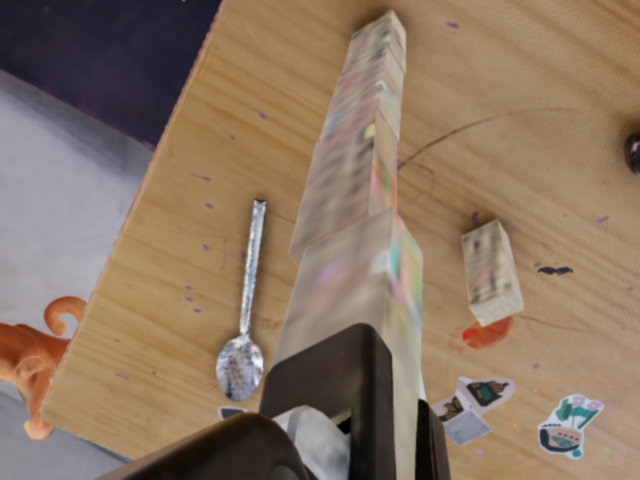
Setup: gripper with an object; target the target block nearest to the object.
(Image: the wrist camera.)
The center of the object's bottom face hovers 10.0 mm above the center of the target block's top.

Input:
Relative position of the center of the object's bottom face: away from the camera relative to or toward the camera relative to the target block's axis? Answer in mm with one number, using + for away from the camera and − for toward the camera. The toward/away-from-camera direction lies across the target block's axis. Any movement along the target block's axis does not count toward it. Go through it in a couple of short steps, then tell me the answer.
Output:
Leading end at (363, 250), target block at (341, 255)
Gap along the axis ≈ 10.0 mm
Pushed straight on, it lands at (365, 229)
Its miss has a component of 28.9 px toward the camera
Scale that way ≈ 3.28 px/mm
Offset = 28.9 / 3.28 = 8.8 mm
=> -8.8
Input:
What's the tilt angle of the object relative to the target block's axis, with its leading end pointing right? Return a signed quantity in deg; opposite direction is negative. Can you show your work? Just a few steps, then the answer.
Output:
Leading end at (363, 250)
50 mm back along its center line: (343, 397)
If it were straight, that would be at (348, 398)
The difference has a component of 5.7 px left
At about 5.56 px/mm, that's 5.7 / 5.56 = 1.0 mm
Its rear end leans asin(1.0 / 50) = 1° that way, so its leading end points right
=> 1
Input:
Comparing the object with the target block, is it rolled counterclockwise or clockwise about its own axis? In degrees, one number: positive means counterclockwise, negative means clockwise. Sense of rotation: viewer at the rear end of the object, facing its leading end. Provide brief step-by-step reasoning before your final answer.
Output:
Across its leading end, its midline runs from (320, 270) to (408, 229)
Matched to the target block, that would run from (321, 271) to (408, 228)
So it's rolled about 1° clockwise
=> -1
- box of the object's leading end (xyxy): [304, 204, 423, 292]
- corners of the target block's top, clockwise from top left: (286, 254), (366, 212), (397, 256), (318, 295)
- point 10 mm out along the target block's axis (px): (338, 277)
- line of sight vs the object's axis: 32°
